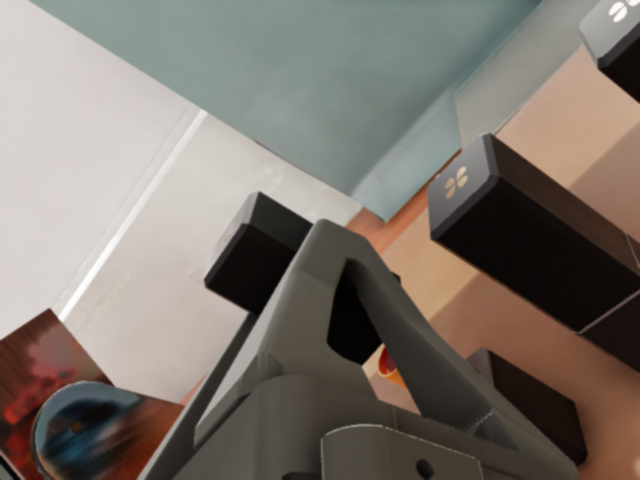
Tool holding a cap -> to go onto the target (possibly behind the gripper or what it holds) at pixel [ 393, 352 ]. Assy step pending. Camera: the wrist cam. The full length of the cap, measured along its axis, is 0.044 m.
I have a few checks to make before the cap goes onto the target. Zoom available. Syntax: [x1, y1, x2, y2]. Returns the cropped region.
[230, 200, 480, 450]
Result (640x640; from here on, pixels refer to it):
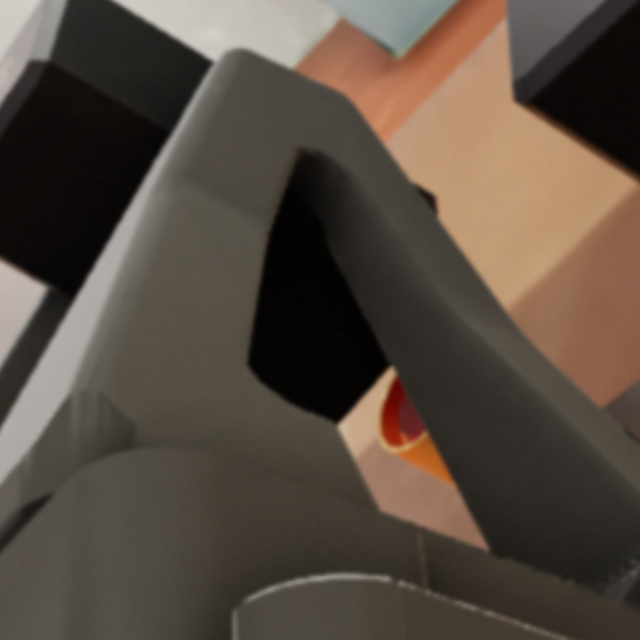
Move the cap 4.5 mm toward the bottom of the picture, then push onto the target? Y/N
No. Tilt the cap's back end 5° nearer to the camera, pivoting on its leading end. Then make that move, and guide it straight on.
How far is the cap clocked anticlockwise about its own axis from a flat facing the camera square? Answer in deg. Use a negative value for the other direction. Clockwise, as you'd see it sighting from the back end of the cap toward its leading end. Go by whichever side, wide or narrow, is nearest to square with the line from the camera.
-30
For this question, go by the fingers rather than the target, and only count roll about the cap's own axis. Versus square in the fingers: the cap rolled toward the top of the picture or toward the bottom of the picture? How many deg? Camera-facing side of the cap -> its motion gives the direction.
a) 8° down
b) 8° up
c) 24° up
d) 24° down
b
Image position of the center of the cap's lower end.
[377, 315]
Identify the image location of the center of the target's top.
[418, 391]
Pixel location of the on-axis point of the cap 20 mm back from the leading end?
[207, 216]
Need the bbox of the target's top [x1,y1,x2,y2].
[377, 332, 461, 451]
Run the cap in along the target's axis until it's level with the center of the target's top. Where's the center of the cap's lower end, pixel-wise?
[440, 352]
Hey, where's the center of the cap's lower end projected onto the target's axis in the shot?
[355, 355]
